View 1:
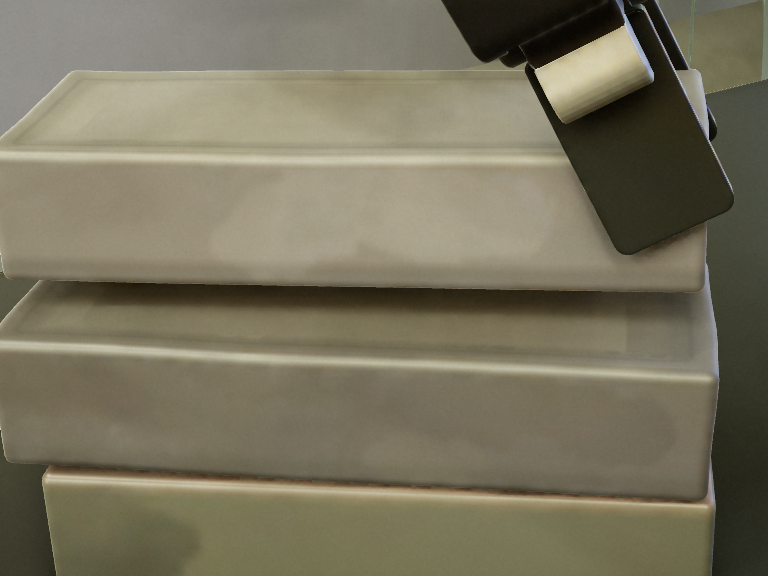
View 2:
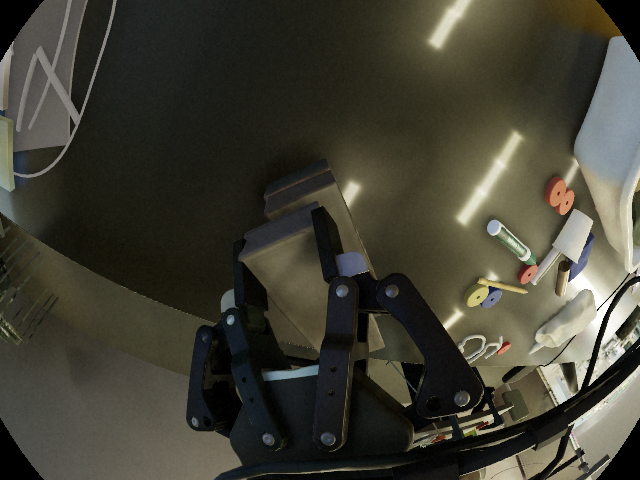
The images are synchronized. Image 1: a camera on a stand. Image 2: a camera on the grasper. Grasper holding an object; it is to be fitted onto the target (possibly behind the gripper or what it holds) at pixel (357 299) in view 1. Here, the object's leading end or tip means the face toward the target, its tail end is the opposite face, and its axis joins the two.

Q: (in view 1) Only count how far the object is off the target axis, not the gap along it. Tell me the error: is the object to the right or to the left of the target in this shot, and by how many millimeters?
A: To the right, 2 millimeters
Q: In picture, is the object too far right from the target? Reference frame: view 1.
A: Yes
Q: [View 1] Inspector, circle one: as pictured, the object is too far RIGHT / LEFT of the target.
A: Right
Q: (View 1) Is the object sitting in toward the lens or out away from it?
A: out
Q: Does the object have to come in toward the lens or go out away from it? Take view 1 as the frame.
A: in
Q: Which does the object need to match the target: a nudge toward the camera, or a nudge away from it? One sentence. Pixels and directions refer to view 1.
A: It needs a nudge toward the camera.
